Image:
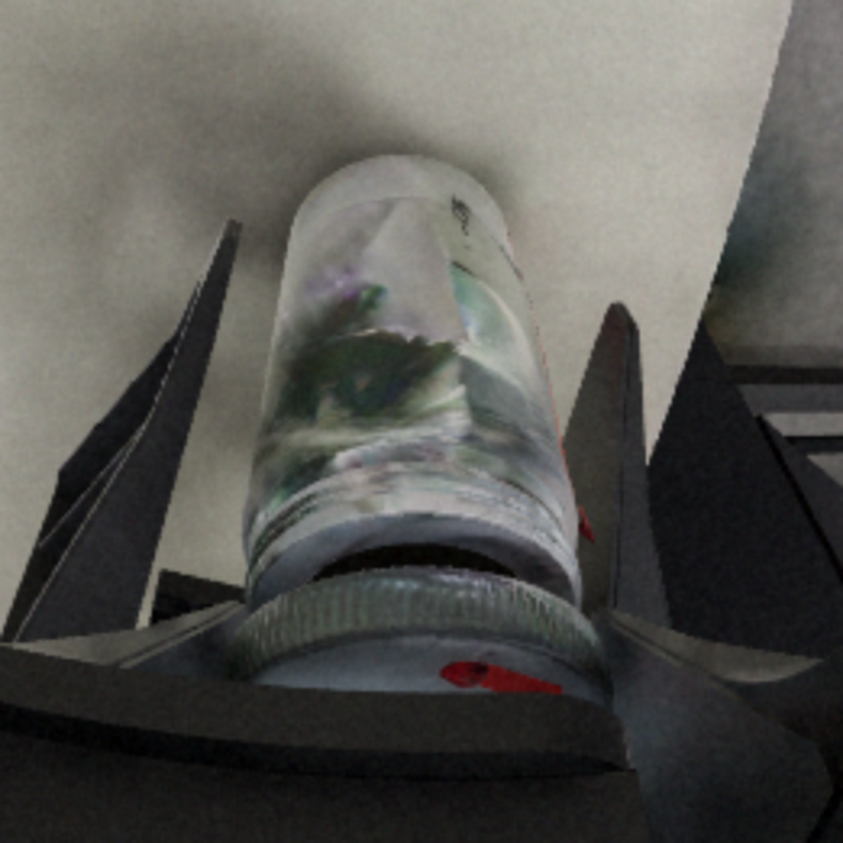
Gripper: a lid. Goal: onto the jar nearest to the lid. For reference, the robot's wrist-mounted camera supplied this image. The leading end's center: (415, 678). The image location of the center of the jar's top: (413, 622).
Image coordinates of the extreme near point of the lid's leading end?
(409, 563)

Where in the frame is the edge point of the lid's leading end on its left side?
(225, 675)

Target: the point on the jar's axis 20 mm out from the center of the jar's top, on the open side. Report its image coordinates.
(419, 735)

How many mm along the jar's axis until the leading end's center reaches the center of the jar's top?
3 mm

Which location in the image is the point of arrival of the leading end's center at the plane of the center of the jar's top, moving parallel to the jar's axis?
(414, 662)

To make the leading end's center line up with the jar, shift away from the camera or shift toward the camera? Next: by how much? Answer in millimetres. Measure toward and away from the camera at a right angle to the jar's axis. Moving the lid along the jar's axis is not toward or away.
Toward, 10 mm

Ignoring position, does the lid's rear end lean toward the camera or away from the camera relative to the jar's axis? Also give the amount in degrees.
Away, 2 degrees

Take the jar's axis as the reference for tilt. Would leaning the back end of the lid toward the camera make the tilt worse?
No

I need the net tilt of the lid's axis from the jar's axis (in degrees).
2 degrees
